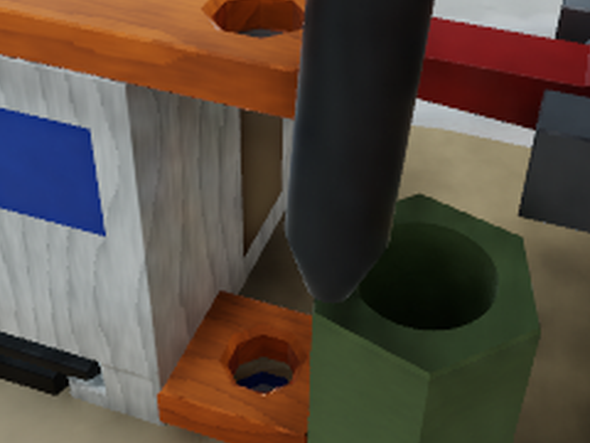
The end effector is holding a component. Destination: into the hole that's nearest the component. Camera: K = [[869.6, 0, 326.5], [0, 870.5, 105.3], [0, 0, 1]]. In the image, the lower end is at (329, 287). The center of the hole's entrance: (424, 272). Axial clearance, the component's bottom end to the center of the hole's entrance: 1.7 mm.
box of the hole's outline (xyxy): [350, 222, 498, 330]
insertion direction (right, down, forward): [-0.04, 0.82, 0.57]
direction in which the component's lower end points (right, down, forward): [-0.10, 0.82, 0.57]
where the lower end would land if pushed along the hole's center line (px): (328, 300)

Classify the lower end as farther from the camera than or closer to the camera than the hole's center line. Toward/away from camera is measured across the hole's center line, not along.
closer

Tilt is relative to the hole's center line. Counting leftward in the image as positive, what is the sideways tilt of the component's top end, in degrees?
-4°
